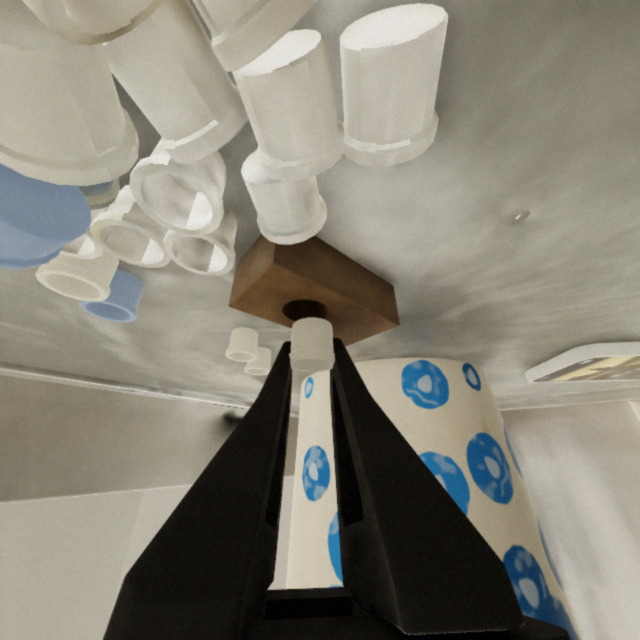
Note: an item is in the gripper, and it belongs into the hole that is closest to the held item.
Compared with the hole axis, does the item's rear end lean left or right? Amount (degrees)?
1 degree right

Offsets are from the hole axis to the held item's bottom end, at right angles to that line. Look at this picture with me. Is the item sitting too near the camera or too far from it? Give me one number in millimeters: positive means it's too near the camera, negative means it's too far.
-8.9 mm

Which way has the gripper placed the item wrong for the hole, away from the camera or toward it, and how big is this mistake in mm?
Away from the camera, 8.9 mm.
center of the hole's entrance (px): x=305, y=311
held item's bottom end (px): x=312, y=326
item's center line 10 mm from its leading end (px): x=312, y=348
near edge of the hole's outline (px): x=305, y=299
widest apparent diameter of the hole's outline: 46 px
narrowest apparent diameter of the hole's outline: 23 px
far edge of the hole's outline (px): x=305, y=322
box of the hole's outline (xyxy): [282, 299, 328, 322]
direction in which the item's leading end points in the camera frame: [-0.01, -0.88, 0.47]
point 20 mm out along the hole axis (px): x=303, y=360
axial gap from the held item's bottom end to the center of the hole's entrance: 0.18 cm
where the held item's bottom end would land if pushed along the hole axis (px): x=312, y=322
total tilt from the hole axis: 1 degree
